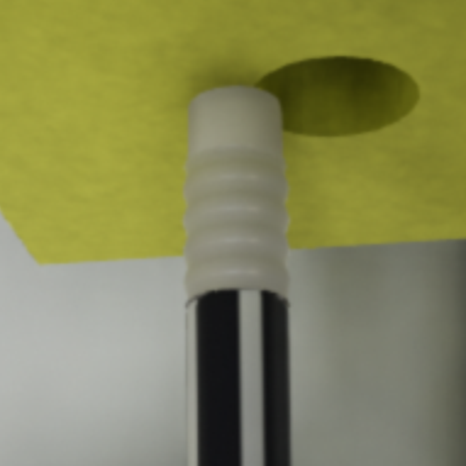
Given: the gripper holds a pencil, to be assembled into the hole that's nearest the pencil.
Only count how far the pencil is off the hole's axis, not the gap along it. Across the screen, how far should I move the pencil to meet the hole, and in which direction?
7.0 mm to the right
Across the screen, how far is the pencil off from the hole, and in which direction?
7.0 mm to the left
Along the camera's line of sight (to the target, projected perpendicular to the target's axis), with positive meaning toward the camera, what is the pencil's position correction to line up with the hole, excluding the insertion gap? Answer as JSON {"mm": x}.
{"mm": -0.7}
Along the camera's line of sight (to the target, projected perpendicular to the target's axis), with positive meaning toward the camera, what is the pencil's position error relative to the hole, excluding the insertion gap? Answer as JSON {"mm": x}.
{"mm": 0.7}
